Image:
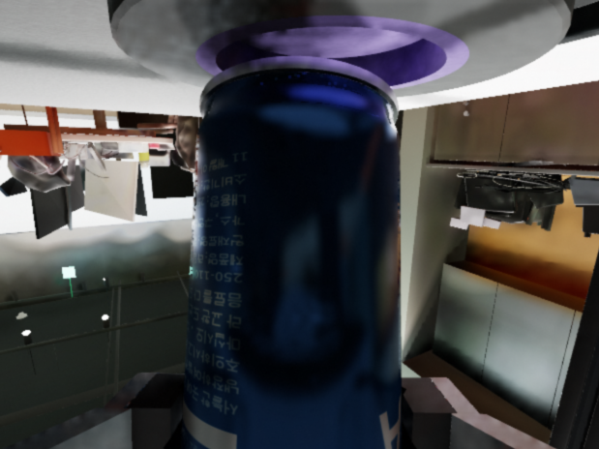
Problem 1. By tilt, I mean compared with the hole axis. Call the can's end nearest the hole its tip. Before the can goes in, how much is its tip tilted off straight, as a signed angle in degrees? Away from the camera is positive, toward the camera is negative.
+18°
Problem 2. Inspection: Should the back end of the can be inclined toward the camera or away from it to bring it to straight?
The back end should be inclined 18° away from the camera.
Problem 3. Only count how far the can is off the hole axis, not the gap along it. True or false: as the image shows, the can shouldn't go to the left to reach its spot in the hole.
True
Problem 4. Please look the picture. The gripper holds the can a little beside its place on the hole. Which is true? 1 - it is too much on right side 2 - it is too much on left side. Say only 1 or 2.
2
